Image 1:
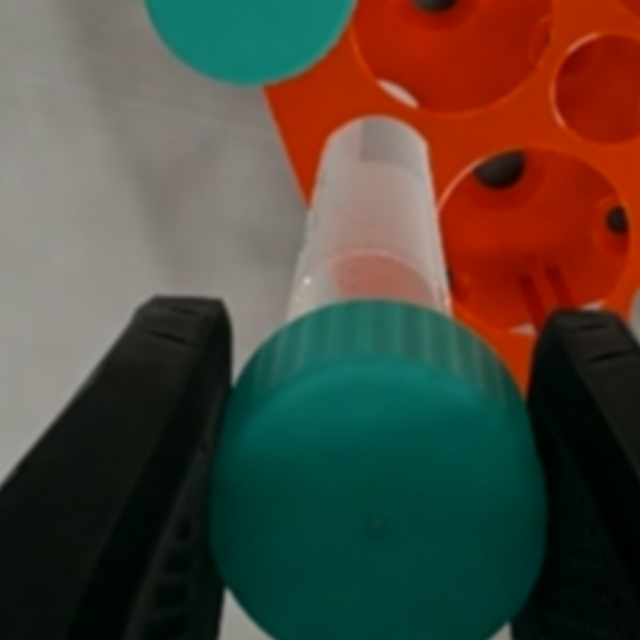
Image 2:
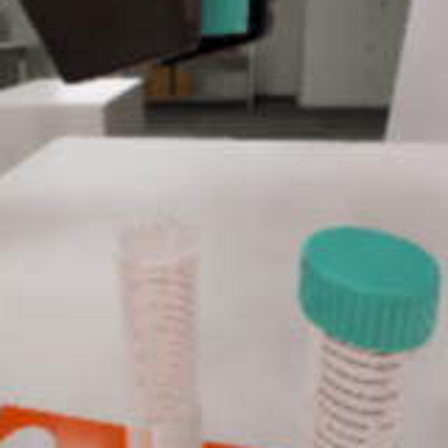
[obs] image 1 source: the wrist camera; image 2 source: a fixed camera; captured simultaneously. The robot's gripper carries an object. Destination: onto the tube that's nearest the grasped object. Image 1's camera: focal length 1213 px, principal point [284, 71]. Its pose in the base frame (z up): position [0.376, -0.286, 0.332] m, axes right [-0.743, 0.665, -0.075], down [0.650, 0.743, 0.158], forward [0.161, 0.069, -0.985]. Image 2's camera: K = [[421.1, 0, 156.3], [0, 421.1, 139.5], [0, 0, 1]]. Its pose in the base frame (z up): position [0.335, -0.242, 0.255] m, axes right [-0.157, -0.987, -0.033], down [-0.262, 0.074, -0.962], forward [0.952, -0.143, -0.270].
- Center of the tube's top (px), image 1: [369, 322]
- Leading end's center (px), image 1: [376, 444]
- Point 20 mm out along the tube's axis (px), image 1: [367, 408]
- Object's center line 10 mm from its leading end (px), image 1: [375, 520]
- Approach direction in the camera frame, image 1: [0.08, -0.16, 0.98]
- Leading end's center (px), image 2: [177, 34]
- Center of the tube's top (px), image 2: [157, 240]
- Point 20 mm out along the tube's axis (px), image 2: [153, 139]
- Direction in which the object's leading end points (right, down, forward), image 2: [0.03, 0.96, 0.27]
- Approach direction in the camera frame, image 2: [0.03, 0.96, 0.27]
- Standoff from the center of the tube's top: 3.81 cm
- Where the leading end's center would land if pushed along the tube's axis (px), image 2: [181, 250]
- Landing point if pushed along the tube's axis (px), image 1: [376, 269]
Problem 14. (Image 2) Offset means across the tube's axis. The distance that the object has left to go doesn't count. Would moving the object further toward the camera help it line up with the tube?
No
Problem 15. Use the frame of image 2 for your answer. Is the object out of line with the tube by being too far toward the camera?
Yes
